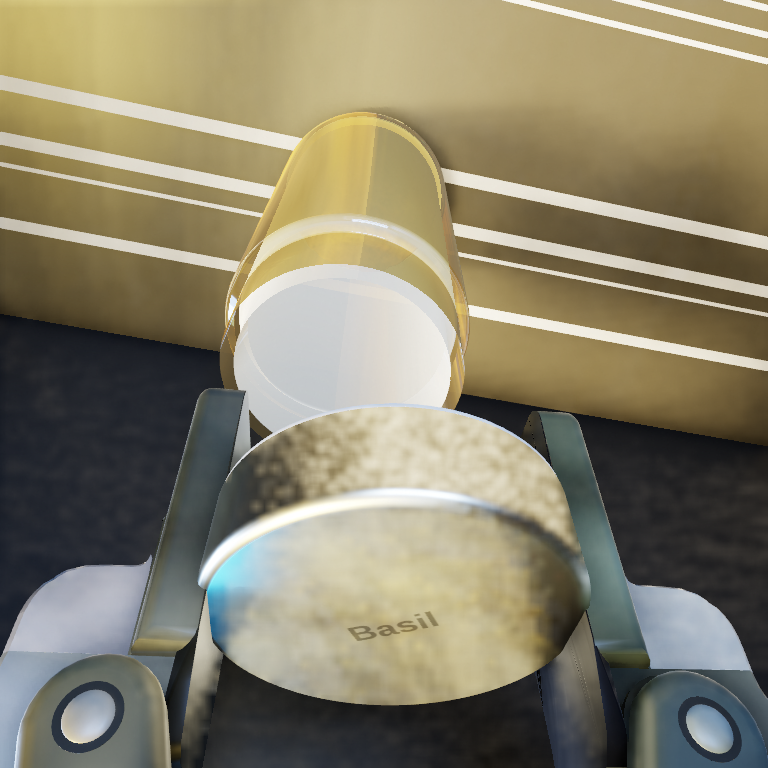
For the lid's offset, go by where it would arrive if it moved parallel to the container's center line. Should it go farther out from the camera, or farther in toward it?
Farther in toward the camera, 4 mm.
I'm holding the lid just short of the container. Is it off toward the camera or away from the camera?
It's off away from the camera.
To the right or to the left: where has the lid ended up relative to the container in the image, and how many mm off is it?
To the right, 8 mm
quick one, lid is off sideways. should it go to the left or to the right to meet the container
to the left
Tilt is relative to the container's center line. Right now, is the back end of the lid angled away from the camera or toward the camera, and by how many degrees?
Away from the camera, 4 degrees
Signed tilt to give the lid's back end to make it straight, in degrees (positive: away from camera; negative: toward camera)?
-4°
